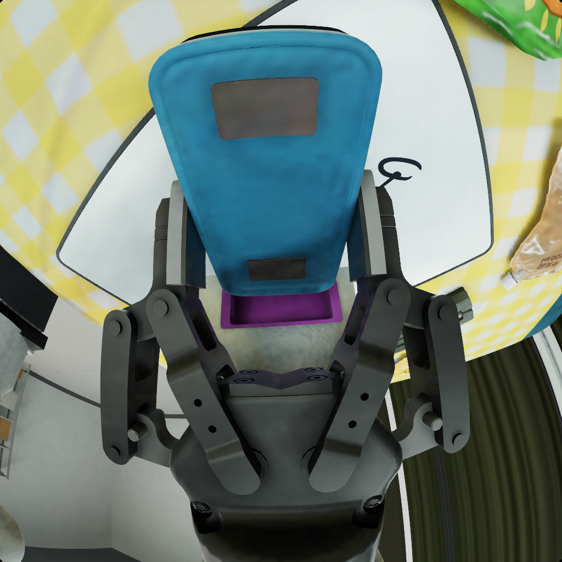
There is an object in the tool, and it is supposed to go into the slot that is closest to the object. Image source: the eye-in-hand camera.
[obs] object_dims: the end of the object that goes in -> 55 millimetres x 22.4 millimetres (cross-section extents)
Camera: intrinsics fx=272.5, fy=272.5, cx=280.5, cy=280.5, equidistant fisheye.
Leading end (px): [278, 277]
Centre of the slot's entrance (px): [280, 302]
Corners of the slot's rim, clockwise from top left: [230, 286], [327, 280], [333, 318], [229, 324]
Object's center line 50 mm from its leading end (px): [273, 207]
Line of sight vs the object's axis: 31°
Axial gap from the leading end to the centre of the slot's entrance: 12.4 mm
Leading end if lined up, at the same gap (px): [279, 292]
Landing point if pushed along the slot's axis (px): [278, 287]
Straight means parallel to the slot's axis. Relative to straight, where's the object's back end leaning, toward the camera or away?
It's leaning away from the camera.
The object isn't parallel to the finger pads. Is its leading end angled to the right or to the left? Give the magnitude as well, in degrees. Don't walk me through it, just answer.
Left, 1°
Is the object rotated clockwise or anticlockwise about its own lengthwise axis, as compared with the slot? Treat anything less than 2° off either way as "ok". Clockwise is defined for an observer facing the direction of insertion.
ok
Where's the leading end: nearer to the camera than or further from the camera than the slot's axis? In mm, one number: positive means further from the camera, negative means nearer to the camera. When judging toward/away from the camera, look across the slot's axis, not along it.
9.0
